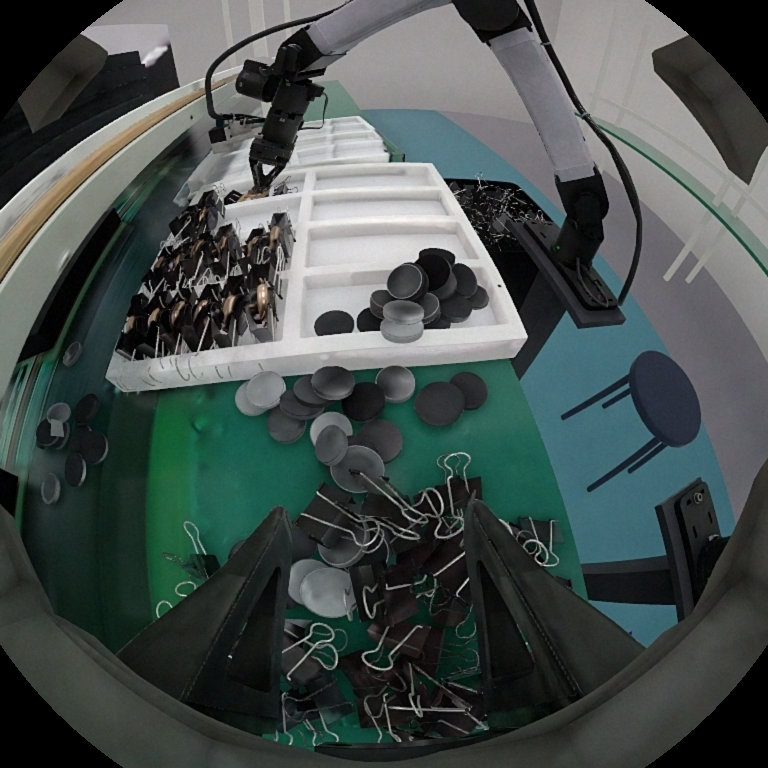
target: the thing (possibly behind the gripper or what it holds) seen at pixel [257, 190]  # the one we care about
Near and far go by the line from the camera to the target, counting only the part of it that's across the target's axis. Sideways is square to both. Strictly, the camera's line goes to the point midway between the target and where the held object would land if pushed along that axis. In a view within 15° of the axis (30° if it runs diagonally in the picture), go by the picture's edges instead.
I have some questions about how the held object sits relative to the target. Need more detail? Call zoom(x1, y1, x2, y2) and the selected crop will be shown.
zoom(210, 140, 310, 240)
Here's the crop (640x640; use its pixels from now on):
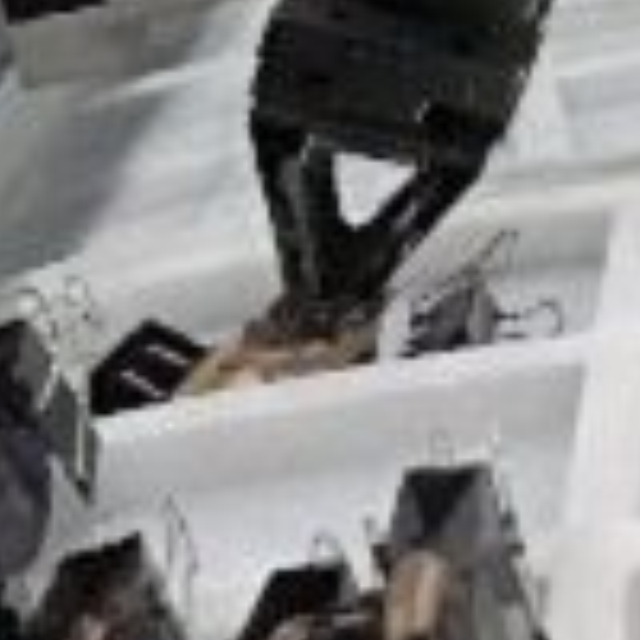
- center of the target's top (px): [307, 321]
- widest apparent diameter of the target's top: 140 px
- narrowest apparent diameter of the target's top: 50 px

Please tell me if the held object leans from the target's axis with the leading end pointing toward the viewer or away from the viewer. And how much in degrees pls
toward, 0.3°
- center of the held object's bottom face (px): [331, 317]
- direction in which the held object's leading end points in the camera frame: [-0.02, 0.50, 0.87]

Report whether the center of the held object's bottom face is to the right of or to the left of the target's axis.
right

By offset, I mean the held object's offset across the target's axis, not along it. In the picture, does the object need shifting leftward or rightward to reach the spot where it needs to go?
It needs shifting leftward.

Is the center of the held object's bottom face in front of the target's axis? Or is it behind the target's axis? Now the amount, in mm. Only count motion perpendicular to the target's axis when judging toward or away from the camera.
Hard to tell from this view: somewhere between 21.0 mm in front and 0.0 mm. A closer look or another angle would help.
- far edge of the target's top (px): [301, 297]
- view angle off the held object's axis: 67.6°
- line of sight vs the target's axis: 67.4°
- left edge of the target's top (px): [240, 341]
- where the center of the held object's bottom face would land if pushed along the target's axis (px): [332, 323]
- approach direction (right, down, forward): [-0.02, 0.50, 0.87]
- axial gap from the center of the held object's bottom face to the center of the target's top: 2.0 mm
